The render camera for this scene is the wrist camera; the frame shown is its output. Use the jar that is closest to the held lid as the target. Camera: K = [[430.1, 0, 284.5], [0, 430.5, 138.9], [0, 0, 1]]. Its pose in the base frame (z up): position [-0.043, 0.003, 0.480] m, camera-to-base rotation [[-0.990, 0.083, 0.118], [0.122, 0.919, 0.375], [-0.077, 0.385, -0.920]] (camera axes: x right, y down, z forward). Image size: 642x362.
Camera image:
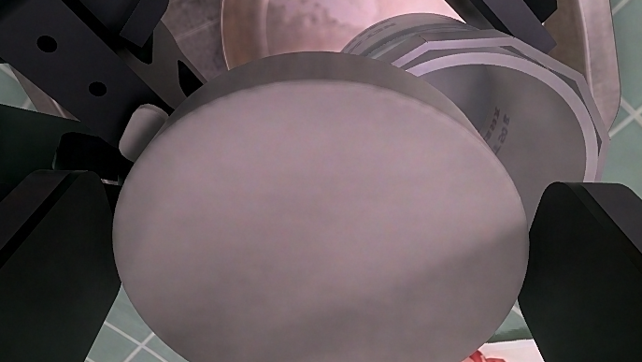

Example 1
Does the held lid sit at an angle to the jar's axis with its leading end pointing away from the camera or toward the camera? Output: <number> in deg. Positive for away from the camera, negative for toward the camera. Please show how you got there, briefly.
Leading end at (302, 215)
10 mm back along its center line: (300, 261)
If it were straight, that would be at (299, 257)
The difference has a component of 4.7 px away from the camera
At about 6.45 px/mm, that's 4.7 / 6.45 = 0.7 mm
Its rear end leans asin(0.7 / 10) = 4° that way, so its leading end points toward the camera
Final answer: -4

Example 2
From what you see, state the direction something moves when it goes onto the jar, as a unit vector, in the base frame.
[0.00, 0.00, -1.00]

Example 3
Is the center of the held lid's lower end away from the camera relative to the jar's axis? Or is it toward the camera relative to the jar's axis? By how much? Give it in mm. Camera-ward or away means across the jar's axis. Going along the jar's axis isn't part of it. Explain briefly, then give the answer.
Leading end at (302, 215), jar at (458, 182)
Gap along the axis ≈ 13.0 mm
Pushed straight on, it lands at (305, 175)
Its miss has a component of 43.6 px toward the camera
Scale that way ≈ 4.98 px/mm
Offset = 43.6 / 4.98 = 8.8 mm
Final answer: Toward, 8.8 mm

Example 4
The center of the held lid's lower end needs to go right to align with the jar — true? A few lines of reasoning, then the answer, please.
Leading end at (302, 215), jar at (458, 182)
Gap along the axis ≈ 13.0 mm
Pushed straight on, it lands at (305, 175)
Its miss has a component of 145.9 px left
Scale that way ≈ 5.73 px/mm
Offset = 145.9 / 5.73 = 25.5 mm
Final answer: Yes

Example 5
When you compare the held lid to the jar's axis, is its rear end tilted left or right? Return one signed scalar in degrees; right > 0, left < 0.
-1

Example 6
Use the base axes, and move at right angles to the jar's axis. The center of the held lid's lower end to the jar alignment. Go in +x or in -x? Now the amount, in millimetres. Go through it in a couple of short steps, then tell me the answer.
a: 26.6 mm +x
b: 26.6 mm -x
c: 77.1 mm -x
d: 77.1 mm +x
Move right ≈ 25.5 mm, along [-0.98, -0.19, 0.00]
Move away from the camera ≈ 8.7 mm, along [-0.19, 0.98, 0.00]
x: 25.5 × -0.98 + 8.7 × -0.19 = -26.6 mm
Final answer: b

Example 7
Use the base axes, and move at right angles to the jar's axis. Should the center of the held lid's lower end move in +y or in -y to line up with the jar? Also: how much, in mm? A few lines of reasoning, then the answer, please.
Move right ≈ 25.5 mm, along [-0.98, -0.19, 0.00]
Move away from the camera ≈ 8.7 mm, along [-0.19, 0.98, 0.00]
y: 25.5 × -0.19 + 8.7 × 0.98 = 3.7 mm
Final answer: +y, 3.7 mm

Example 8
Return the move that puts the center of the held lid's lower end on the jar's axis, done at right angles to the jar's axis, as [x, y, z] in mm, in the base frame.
[-26.7, 3.7, 0.0]
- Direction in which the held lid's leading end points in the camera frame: [0.07, -0.45, 0.89]
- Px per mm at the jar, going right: 6.0
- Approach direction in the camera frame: [0.08, -0.39, 0.92]
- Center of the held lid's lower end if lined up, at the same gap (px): (484, 224)
